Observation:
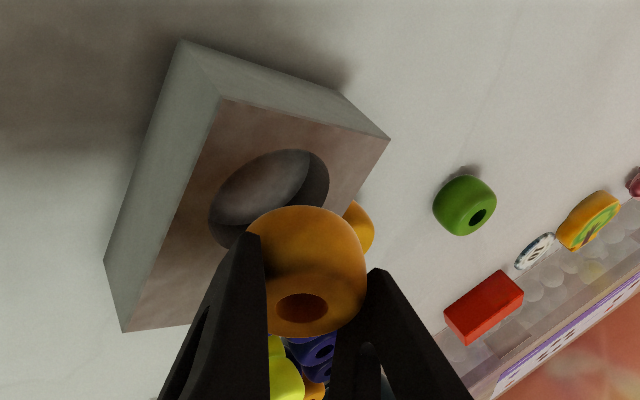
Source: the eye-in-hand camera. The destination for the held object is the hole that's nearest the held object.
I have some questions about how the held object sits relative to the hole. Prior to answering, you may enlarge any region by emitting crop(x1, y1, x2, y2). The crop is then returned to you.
crop(150, 90, 450, 390)
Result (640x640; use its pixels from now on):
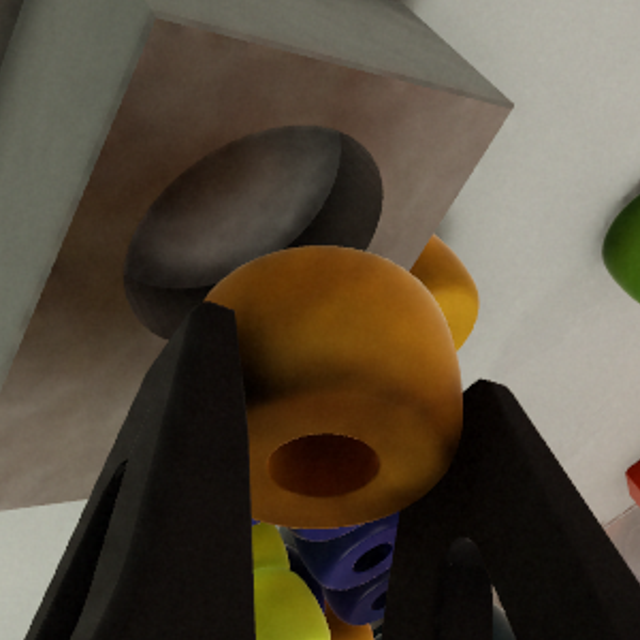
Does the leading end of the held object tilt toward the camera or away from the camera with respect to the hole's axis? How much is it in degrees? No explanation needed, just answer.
away, 12°
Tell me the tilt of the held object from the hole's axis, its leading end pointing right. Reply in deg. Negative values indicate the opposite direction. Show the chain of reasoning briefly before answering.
Leading end at [318, 321]
10 mm back along its center line: [320, 395]
If it were straight, that would be at [363, 388]
The difference has a component of 39.4 px left
At about 9.82 px/mm, that's 39.4 / 9.82 = 4.0 mm
Its tail end leans asin(4.0 / 10) = 24° that way, so its leading end points right
Answer: 24
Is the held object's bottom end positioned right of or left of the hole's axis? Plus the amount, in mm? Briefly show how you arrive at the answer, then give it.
Leading end at [318, 321], hole at [261, 243]
Gap along the axis ≈ 14.0 mm
Pushed straight in, it lands at [263, 241]
Its miss has a component of 3.4 px right
Scale that way ≈ 8.43 px/mm
Offset = 3.4 / 8.43 = 0.4 mm
Answer: right, 0.4 mm
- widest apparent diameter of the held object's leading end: 236 px
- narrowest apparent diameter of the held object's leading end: 157 px
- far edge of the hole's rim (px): [307, 311]
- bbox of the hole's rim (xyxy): [123, 125, 383, 346]
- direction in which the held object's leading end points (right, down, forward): [-0.06, -0.68, 0.73]
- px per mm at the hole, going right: 8.4
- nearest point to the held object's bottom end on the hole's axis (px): [315, 324]
